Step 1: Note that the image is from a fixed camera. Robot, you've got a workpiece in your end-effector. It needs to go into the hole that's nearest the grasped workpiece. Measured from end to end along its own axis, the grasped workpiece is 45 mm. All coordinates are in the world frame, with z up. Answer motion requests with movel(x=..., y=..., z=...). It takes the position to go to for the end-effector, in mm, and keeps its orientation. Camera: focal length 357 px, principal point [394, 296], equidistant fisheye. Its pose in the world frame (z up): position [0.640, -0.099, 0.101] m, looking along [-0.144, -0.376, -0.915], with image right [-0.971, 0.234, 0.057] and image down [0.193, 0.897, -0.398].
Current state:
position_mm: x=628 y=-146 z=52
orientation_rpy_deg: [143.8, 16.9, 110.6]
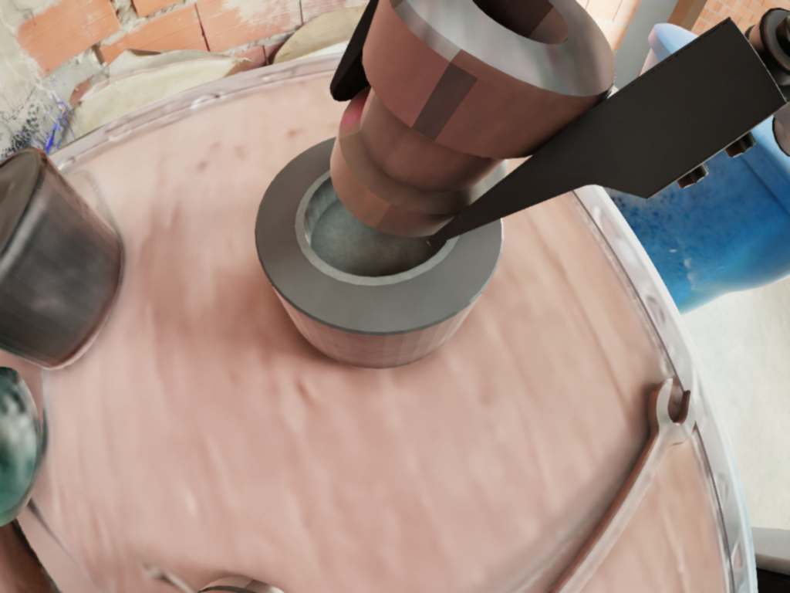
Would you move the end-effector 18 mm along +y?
movel(x=628, y=-128, z=52)
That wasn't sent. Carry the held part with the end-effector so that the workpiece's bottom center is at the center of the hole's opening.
movel(x=635, y=-143, z=41)
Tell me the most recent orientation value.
[143.8, 16.9, 110.6]
